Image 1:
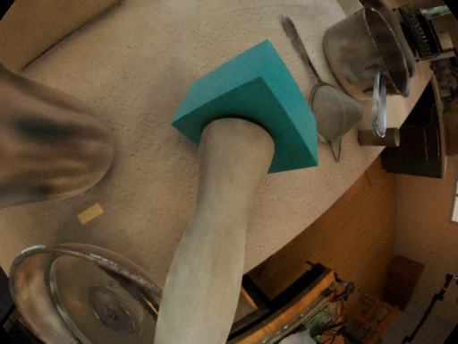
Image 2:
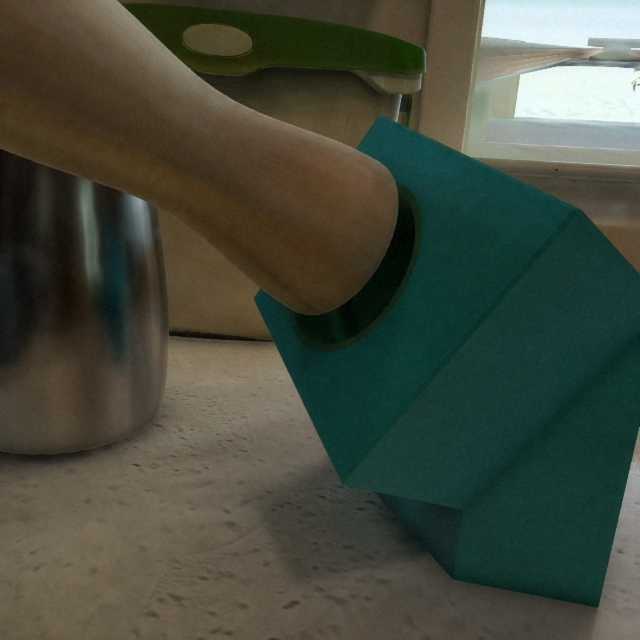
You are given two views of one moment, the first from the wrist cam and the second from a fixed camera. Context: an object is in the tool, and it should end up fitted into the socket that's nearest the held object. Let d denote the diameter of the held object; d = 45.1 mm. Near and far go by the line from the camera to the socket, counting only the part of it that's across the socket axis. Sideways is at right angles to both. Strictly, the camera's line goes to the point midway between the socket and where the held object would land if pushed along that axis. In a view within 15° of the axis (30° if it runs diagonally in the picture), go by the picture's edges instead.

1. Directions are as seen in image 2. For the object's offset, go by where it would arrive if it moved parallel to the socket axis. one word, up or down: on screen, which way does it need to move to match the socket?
down
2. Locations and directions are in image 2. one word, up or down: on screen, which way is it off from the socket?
up
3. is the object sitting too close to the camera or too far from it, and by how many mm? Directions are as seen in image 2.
too far from the camera, 2.3 mm
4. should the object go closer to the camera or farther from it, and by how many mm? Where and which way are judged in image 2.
closer to the camera, 2.3 mm
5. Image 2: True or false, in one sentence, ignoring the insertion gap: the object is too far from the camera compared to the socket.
True, it is too far from the camera.
